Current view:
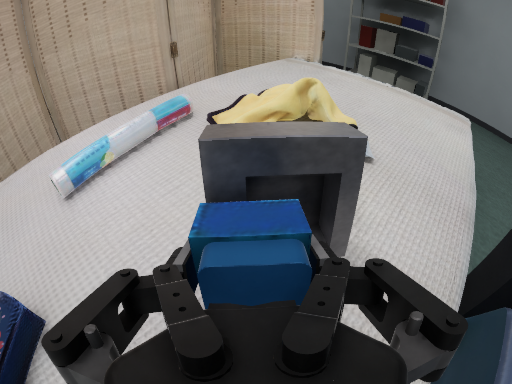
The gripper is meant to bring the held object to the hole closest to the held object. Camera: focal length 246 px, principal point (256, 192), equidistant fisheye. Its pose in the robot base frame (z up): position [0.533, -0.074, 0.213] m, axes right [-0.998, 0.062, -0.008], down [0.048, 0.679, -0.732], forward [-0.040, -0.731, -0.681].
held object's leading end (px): (250, 242)
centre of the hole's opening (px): (293, 217)
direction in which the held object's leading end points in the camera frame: [-0.04, -0.42, 0.91]
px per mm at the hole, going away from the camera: 1.1
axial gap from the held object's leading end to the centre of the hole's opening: 11.2 mm
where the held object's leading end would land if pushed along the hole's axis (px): (250, 232)

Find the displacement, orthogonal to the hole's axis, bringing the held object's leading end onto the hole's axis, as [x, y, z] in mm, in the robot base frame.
[-30.9, -2.9, 10.7]

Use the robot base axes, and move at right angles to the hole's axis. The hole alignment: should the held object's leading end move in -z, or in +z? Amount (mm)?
10.7 mm +z

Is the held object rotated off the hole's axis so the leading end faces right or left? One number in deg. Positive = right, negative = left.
1

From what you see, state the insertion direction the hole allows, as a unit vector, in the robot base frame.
[0.00, -0.97, -0.26]

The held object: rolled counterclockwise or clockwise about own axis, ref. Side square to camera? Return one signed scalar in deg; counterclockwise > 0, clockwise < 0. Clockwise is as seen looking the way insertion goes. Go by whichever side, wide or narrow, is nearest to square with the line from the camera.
1

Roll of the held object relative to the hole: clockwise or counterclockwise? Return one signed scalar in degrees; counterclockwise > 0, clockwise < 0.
0

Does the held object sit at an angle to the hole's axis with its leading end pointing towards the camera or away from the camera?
away

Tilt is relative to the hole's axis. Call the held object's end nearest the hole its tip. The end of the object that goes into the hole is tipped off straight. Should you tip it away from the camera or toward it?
toward

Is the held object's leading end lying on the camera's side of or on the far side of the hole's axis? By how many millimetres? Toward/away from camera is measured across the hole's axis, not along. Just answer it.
5.9 mm to the far side

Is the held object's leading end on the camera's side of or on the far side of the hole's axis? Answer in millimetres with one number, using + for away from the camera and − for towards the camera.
5.9

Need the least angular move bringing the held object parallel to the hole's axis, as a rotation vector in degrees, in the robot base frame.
[-3, 0, 1]
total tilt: 3°
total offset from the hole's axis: 32.8 mm
